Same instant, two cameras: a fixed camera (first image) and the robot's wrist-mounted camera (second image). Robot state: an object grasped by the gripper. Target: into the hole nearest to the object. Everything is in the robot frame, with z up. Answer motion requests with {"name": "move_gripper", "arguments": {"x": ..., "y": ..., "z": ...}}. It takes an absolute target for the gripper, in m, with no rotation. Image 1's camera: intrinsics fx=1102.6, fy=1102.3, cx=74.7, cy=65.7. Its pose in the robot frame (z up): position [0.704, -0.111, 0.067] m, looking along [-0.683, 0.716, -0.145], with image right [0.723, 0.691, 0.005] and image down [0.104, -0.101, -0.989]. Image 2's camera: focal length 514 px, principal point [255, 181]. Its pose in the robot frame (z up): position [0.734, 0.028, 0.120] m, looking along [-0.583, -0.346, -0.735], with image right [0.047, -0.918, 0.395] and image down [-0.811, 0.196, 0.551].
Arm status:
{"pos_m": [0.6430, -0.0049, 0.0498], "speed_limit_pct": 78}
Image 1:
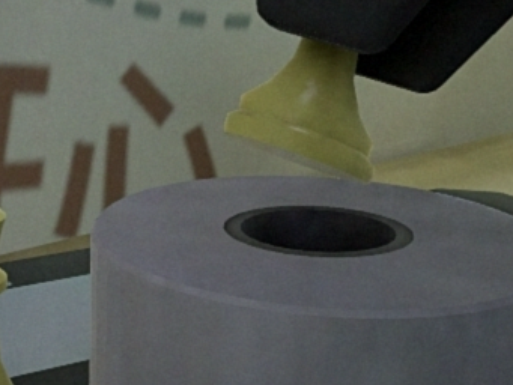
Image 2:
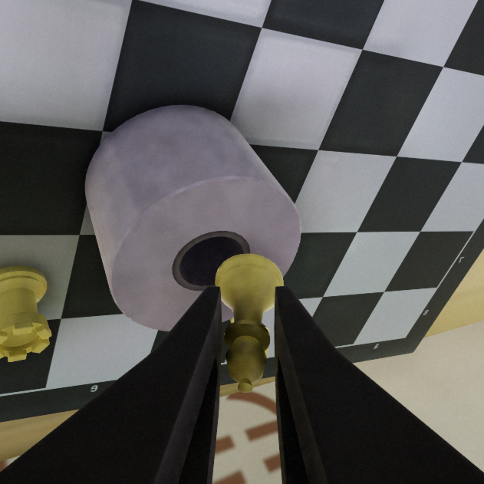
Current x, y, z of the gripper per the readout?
[0.6430, -0.0049, 0.0498]
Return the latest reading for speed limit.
78%
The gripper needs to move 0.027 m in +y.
{"name": "move_gripper", "arguments": {"x": 0.6430, "y": 0.0221, "z": 0.0498}}
